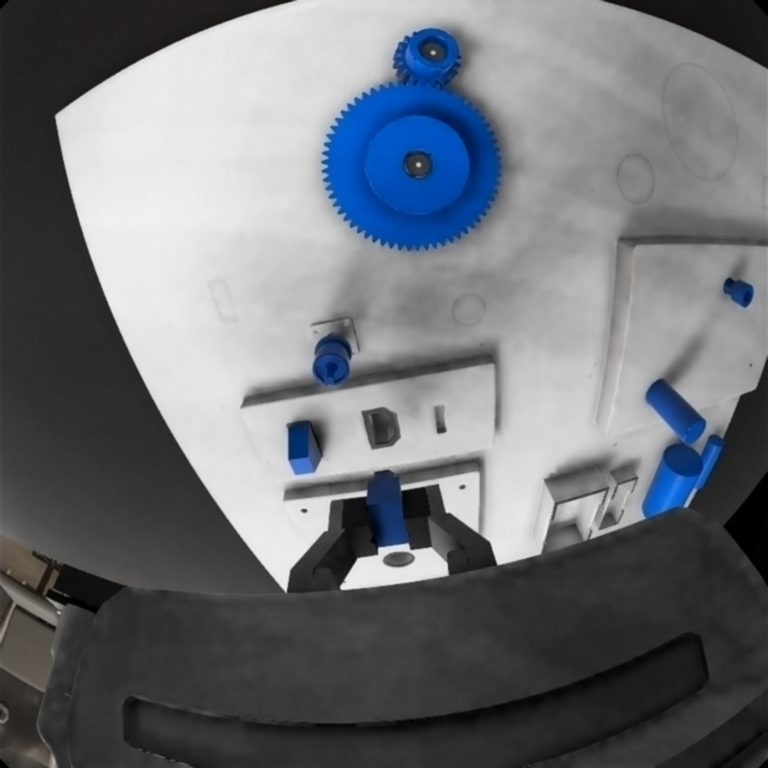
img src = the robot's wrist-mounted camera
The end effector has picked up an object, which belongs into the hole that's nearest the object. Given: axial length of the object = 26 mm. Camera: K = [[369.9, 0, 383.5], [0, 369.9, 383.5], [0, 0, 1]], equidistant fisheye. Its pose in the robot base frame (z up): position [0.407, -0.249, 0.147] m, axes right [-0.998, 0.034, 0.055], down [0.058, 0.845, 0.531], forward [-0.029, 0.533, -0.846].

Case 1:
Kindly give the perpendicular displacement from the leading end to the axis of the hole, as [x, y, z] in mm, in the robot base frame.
[0.3, -9.4, 0.0]
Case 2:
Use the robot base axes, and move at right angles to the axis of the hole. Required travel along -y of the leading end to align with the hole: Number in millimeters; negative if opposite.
9.4
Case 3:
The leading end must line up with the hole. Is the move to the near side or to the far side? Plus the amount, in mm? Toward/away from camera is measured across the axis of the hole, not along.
9.4 mm to the near side
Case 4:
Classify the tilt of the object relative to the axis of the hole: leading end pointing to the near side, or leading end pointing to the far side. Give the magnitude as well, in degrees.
15° to the far side
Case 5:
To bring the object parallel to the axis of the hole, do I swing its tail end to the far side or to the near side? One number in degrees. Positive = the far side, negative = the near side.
15
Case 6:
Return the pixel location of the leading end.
[387, 486]
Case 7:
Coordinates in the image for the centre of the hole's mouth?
[382, 428]
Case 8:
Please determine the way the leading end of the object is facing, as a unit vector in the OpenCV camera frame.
[-0.02, -0.30, 0.95]
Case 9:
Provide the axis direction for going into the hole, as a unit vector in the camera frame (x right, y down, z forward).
[-0.06, -0.53, 0.85]
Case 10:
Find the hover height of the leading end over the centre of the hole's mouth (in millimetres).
27.4
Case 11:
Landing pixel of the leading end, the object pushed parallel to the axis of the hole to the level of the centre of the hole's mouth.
[383, 443]
